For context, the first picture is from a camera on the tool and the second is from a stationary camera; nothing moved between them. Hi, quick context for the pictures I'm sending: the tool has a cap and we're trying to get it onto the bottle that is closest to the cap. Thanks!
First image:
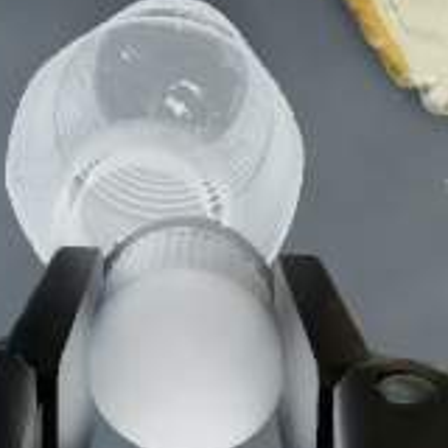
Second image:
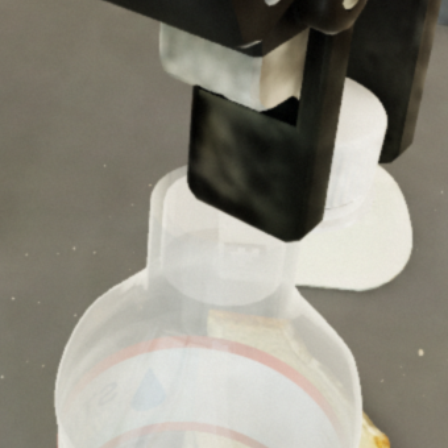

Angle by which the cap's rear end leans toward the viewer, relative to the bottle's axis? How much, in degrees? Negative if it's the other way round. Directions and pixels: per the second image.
+1

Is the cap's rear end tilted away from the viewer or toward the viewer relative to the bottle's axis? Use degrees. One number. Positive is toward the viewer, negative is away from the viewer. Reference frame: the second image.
+1

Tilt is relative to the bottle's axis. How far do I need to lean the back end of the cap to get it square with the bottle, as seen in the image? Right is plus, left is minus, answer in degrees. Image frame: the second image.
-2°

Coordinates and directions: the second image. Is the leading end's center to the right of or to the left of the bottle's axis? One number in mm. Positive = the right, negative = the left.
+10.5

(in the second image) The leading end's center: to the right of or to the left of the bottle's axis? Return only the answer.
right
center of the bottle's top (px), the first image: (139, 238)
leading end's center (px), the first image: (185, 306)
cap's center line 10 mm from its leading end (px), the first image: (184, 340)
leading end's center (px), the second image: (293, 183)
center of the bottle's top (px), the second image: (228, 204)
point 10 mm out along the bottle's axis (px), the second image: (233, 157)
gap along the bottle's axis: 4.7 mm
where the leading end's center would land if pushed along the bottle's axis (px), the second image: (289, 206)
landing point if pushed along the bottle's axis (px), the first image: (185, 293)

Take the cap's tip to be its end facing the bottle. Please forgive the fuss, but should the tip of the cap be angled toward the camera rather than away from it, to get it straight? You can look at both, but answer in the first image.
No
